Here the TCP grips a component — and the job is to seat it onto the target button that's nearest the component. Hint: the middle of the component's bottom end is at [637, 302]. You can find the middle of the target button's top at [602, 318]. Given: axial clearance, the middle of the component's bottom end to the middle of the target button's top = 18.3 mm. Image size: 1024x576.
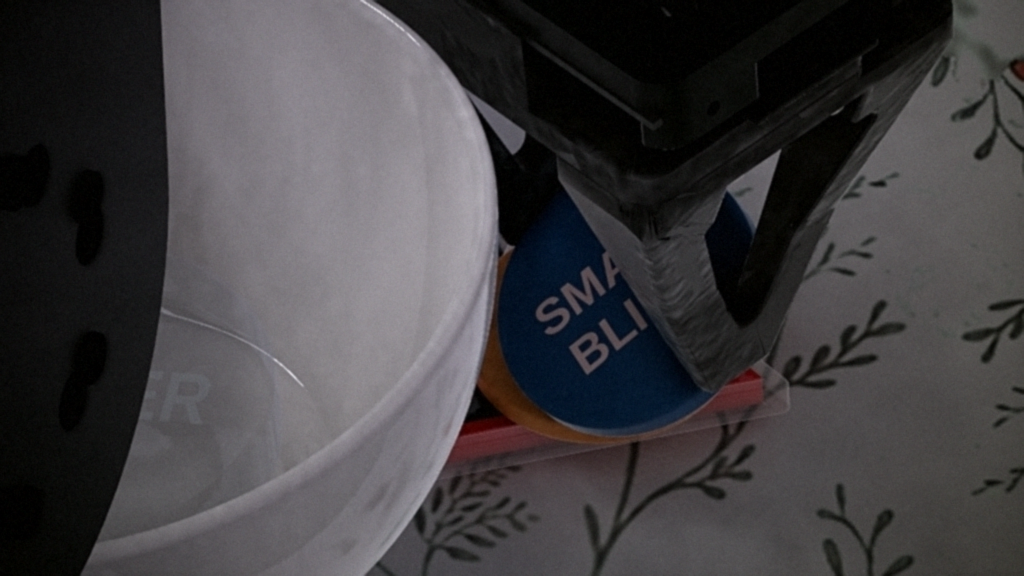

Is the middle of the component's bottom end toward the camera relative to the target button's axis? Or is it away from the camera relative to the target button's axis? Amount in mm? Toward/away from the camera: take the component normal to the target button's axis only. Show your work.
Leading end at [637, 302], target button at [602, 318]
Gap along the axis ≈ 18.3 mm
Pushed straight on, it lands at [643, 373]
Its miss has a component of 58.4 px toward the camera
Scale that way ≈ 4.26 px/mm
Offset = 58.4 / 4.26 = 13.7 mm
Final answer: 13.7 mm toward
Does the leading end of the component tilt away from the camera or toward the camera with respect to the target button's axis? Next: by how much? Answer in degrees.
17° away
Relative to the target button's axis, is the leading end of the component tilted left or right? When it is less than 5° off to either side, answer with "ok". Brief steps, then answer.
Leading end at [637, 302]
10 mm back along its center line: [612, 282]
If it were straight, that would be at [634, 263]
The difference has a component of 23.5 px left
At about 5.91 px/mm, that's 23.5 / 5.91 = 4.0 mm
Its back end leans asin(4.0 / 10) = 24° that way, so its leading end points right
Final answer: Right
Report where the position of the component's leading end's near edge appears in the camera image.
[666, 429]
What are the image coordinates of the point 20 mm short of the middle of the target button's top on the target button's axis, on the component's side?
[594, 241]
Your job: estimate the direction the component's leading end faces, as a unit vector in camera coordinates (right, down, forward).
[0.45, 0.35, 0.82]
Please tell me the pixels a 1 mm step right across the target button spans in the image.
5.7
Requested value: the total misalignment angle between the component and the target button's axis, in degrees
29
